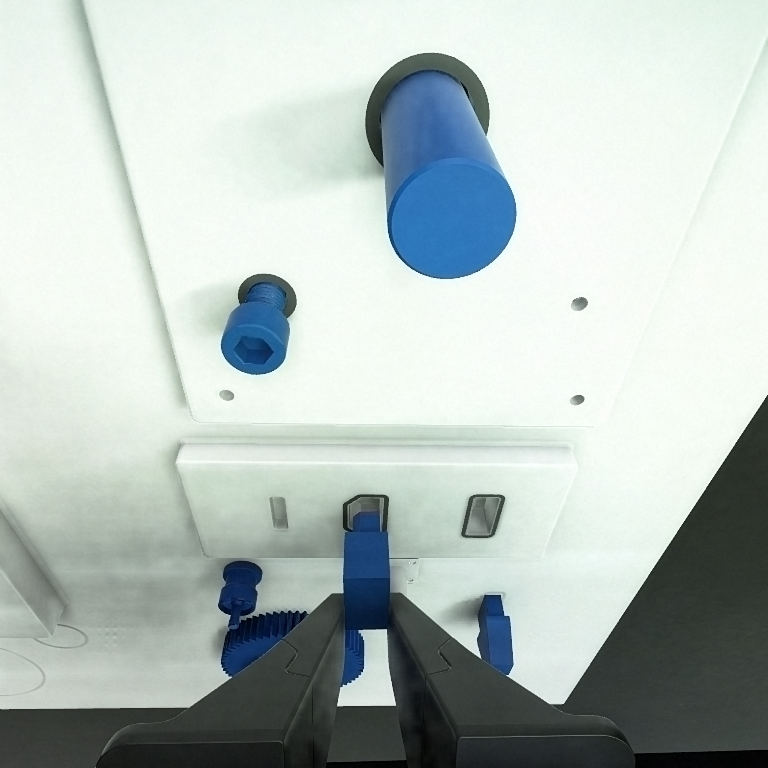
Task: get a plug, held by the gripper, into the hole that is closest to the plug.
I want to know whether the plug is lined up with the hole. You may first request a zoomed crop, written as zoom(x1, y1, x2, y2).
zoom(280, 460, 470, 650)
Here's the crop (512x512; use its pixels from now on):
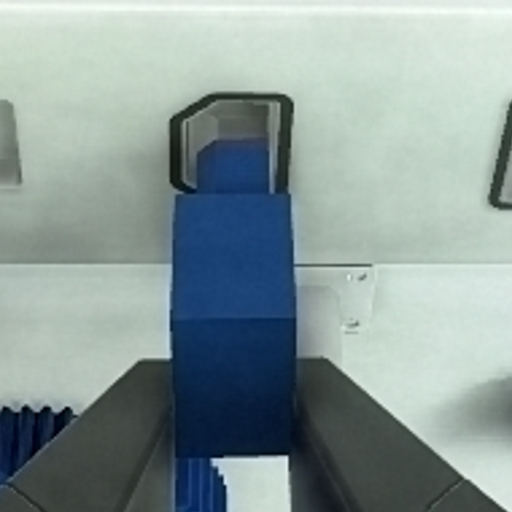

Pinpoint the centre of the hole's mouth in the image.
(232, 154)

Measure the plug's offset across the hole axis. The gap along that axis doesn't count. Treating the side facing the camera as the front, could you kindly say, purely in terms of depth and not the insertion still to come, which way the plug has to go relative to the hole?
Toward the back

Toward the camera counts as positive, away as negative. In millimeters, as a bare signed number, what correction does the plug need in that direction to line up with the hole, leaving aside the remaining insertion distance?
-2

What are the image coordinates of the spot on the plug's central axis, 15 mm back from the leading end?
(233, 299)

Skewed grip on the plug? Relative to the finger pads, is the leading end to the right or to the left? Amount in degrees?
0 deg

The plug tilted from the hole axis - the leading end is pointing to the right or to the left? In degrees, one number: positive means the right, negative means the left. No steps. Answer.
0

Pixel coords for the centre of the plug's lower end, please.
(232, 192)

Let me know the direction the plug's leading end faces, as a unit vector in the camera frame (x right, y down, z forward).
[-0.03, -0.52, 0.85]

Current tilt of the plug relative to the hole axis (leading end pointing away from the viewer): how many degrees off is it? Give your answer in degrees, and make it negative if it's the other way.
10

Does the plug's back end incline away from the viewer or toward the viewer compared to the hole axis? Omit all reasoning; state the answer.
Toward

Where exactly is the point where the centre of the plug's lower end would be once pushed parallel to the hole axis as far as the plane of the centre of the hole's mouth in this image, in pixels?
(232, 145)

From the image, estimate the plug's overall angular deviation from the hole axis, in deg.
10 deg
